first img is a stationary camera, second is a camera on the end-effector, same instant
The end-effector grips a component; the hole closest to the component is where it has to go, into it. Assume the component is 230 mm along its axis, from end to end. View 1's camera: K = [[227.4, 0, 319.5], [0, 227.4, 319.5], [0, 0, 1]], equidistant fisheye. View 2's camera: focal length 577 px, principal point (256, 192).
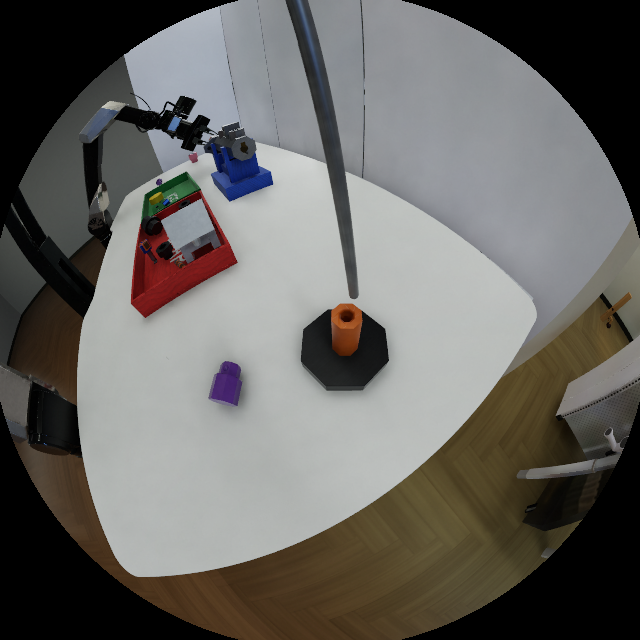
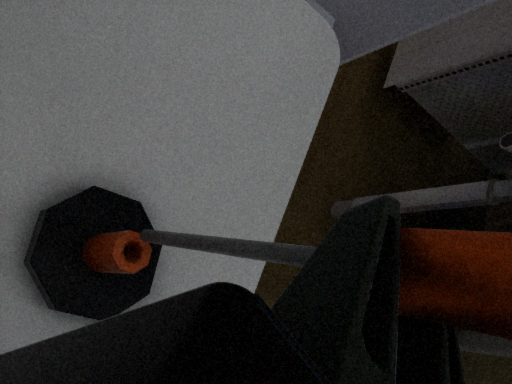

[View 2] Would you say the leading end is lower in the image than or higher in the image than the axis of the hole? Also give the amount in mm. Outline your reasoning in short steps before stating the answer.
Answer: Leading end at (144, 235), hole at (132, 251)
Gap along the axis ≈ 11.8 mm
Pushed straight in, it lands at (134, 236)
Its miss has a component of 15.2 px up in the image
Scale that way ≈ 2.02 px/mm
Offset = 15.2 / 2.02 = 7.5 mm
So: Higher, 7.5 mm

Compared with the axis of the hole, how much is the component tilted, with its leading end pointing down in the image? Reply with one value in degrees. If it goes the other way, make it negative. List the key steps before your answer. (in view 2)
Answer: Leading end at (144, 235)
50 mm back along its center line: (187, 241)
If it were straight, that would be at (197, 230)
The difference has a component of 10.0 px down in the image
At about 2.45 px/mm, that's 10.0 / 2.45 = 4.1 mm
Its tail end leans asin(4.1 / 50) = 5° that way, so its leading end points up in the image
So: -5

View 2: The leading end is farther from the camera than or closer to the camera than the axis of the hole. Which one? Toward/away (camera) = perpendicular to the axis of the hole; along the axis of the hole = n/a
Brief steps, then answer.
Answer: View 2: leading end at (144, 235), hole at (132, 251)
View 1: leading end at (354, 296), hole at (346, 315)
Let g be the gap along the axis, d the offset away from view 2's camera, and s the offset downward in view 2
s ≈ -7.5 mm
In view 2 it looks 6.0 mm out along the axis: 0.41 g + 0.91 d + 0.03 s = 6.0
In view 1 it looks 12.0 mm out along the axis: 0.56 g - 0.29 d - 0.78 s = 12.0
Solving: g = 11.8 mm, d = 1.5 mm
So: Farther

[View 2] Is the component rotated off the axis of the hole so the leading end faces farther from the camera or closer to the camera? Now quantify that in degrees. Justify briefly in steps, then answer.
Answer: If it were straight, the component would be seen about 25° from end-on
It's seen about 20° from end-on
Its tail end leans 25 - 20 = 5° closer to the camera, so its leading end points farther from the camera
So: Farther, 5°
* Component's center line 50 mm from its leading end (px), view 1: (346, 232)
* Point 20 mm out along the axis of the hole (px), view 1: (347, 296)
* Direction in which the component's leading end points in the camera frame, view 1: [0.19, 0.51, 0.84]
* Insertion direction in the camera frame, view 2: [-0.59, 0.10, 0.80]
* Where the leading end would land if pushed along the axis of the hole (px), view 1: (353, 307)

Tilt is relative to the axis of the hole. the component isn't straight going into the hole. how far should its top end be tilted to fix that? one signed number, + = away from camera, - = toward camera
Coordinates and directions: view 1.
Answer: +3°

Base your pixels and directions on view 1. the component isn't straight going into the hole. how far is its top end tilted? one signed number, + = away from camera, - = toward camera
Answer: -3°
